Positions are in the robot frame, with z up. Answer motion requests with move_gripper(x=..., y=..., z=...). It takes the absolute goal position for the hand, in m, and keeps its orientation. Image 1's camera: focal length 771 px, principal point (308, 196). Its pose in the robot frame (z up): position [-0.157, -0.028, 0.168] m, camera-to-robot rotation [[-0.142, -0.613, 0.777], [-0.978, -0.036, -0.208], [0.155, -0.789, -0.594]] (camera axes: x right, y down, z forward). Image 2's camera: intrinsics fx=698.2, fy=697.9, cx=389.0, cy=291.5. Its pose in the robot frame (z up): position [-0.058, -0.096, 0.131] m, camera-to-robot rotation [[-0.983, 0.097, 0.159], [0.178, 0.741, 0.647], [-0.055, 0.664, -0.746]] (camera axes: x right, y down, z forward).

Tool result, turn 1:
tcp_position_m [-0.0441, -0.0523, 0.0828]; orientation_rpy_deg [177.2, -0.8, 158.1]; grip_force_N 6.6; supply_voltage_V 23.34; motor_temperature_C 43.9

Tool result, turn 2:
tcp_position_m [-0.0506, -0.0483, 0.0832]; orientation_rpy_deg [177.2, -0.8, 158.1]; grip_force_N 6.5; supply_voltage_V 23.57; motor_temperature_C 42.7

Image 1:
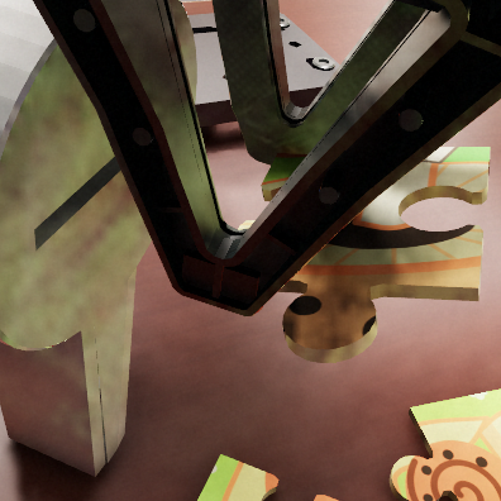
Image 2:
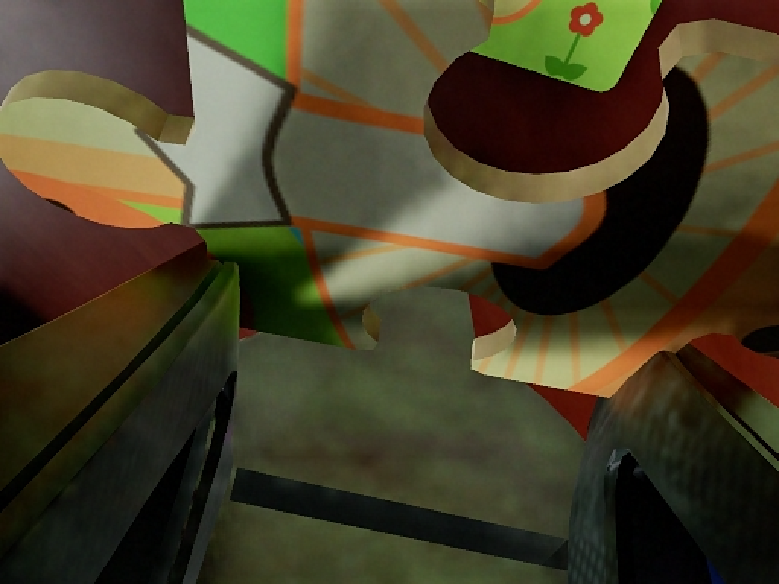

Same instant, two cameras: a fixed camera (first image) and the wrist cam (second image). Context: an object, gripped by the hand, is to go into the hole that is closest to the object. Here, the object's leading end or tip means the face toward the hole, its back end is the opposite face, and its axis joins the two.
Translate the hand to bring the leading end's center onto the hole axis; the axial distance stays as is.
move_gripper(x=-0.0571, y=-0.0448, z=0.0871)
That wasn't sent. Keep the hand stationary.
move_gripper(x=-0.0506, y=-0.0483, z=0.0832)
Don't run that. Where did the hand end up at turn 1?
[-0.0441, -0.0523, 0.0828]
